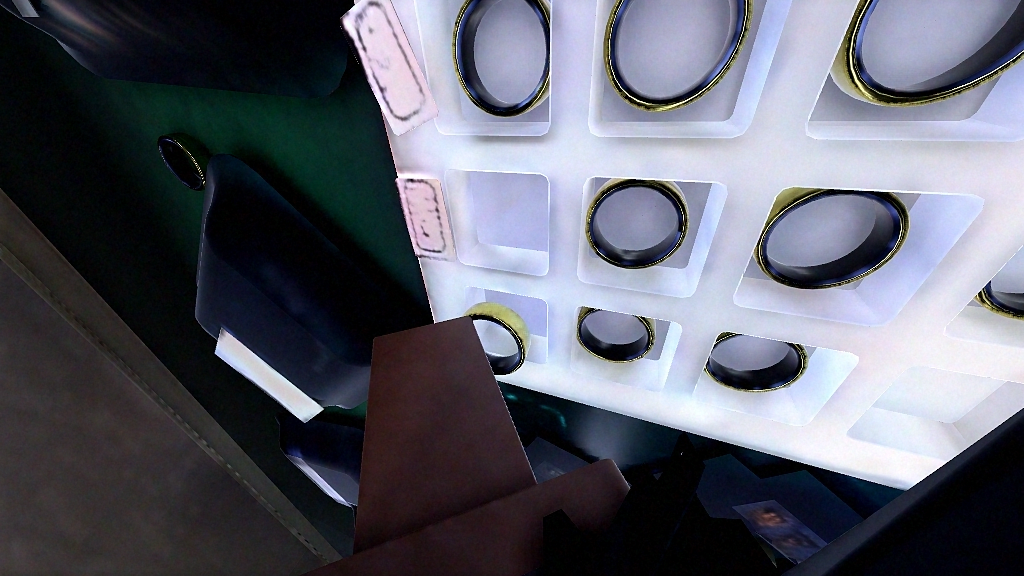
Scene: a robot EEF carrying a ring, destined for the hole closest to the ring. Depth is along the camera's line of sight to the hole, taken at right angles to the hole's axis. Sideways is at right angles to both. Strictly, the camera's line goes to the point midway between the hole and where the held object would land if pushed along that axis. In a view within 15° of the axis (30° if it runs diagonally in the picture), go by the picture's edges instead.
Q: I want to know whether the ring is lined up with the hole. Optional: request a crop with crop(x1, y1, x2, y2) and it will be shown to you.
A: crop(440, 220, 630, 410)
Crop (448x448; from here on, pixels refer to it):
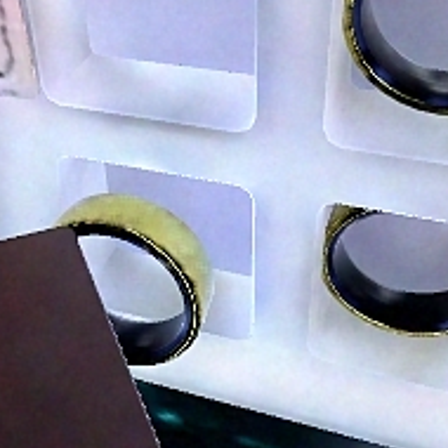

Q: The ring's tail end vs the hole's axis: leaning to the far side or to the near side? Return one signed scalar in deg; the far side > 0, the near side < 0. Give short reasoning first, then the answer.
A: Leading end at (131, 265)
10 mm back along its center line: (103, 313)
If it were straight, that would be at (100, 317)
The difference has a component of 4.8 px to the near side
At about 4.96 px/mm, that's 4.8 / 4.96 = 1.0 mm
Its tail end leans asin(1.0 / 10) = 6° that way, so its leading end points to the far side
=> -6

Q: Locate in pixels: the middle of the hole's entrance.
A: (156, 251)

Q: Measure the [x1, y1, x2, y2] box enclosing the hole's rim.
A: [54, 154, 252, 341]

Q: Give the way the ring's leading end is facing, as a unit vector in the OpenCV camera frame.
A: [0.30, -0.49, 0.82]

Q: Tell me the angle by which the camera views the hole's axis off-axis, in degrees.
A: 47

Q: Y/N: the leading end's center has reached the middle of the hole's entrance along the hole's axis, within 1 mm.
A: no

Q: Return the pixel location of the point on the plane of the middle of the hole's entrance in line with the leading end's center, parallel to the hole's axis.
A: (143, 244)

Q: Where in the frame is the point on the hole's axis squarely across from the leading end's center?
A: (144, 271)
